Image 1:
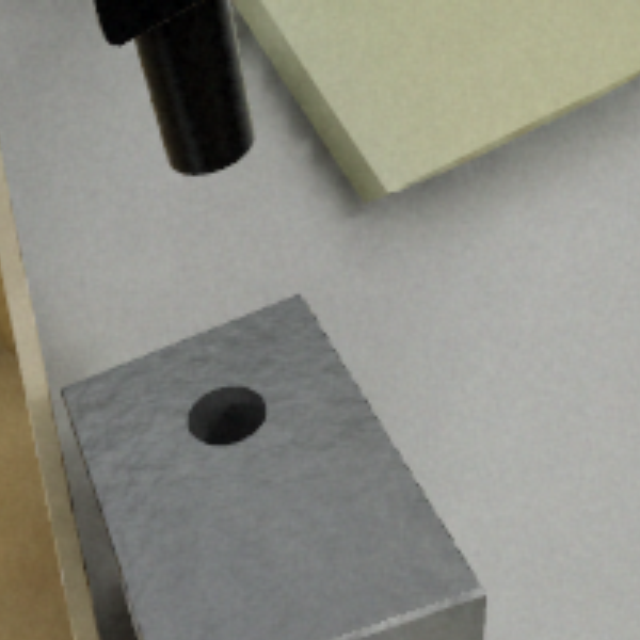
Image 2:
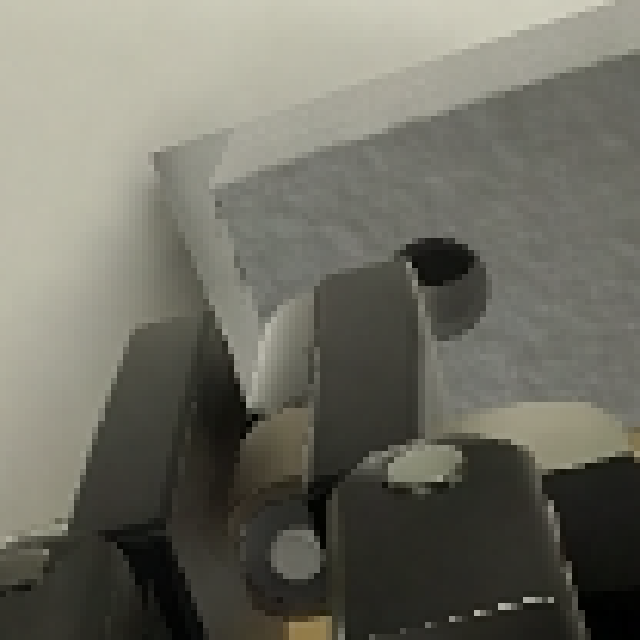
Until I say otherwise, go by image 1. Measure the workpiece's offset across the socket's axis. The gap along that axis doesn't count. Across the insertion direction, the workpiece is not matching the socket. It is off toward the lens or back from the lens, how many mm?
Back from the lens, 9 mm.
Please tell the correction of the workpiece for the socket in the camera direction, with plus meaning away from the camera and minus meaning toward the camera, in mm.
-9 mm
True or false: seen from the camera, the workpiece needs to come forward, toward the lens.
True
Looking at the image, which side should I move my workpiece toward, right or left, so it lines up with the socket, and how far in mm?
Left, 6 mm
